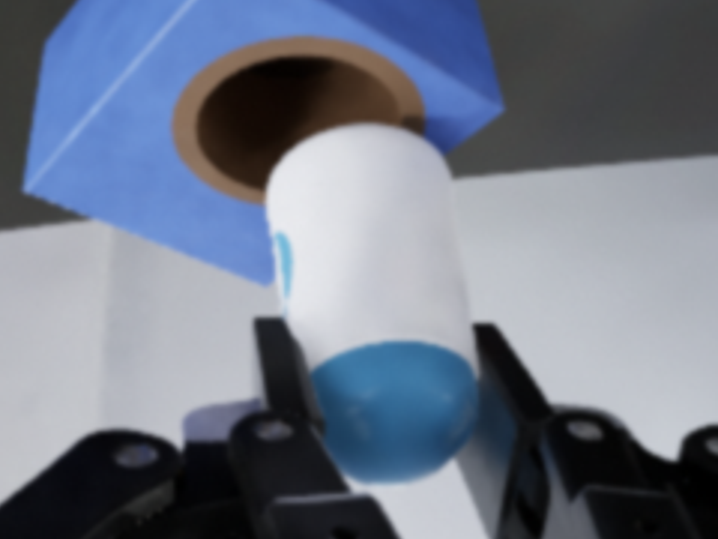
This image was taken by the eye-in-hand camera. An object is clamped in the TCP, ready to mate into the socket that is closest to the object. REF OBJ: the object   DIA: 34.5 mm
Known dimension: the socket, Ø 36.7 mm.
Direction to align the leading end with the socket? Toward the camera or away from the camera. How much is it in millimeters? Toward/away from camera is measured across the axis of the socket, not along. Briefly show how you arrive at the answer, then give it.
Leading end at (357,185), socket at (299,130)
Gap along the axis ≈ 3.6 mm
Pushed straight in, it lands at (356,170)
Its miss has a component of 44.7 px away from the camera
Scale that way ≈ 3.59 px/mm
Offset = 44.7 / 3.59 = 12.5 mm
Final answer: toward, 12.5 mm

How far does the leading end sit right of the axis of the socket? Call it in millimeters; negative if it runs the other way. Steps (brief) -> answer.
Leading end at (357,185), socket at (299,130)
Gap along the axis ≈ 3.6 mm
Pushed straight in, it lands at (356,170)
Its miss has a component of 53.4 px right
Scale that way ≈ 5.47 px/mm
Offset = 53.4 / 5.47 = 9.8 mm
Final answer: +9.8

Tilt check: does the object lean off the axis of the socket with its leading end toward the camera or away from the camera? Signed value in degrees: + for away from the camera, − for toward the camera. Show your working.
If it were straight, the object would be seen about 51° from end-on
It's seen about 46° from end-on
Its tail end leans 51 - 46 = 5° toward the camera, so its leading end points away from the camera
Final answer: +5

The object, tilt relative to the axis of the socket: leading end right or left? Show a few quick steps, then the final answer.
Leading end at (357,185)
50 mm back along its center line: (390,416)
If it were straight, that would be at (379,432)
The difference has a component of 10.5 px right
At about 6.36 px/mm, that's 10.5 / 6.36 = 1.7 mm
Its tail end leans asin(1.7 / 50) = 2° that way, so its leading end points left
Final answer: left
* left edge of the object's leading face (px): (269,194)
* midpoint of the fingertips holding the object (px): (369,372)
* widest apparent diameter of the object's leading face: 177 px
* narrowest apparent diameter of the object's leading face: 124 px
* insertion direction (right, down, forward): [0.03, -0.85, 0.52]
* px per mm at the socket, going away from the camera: 3.8
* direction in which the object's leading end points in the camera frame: [0.02, -0.80, 0.61]
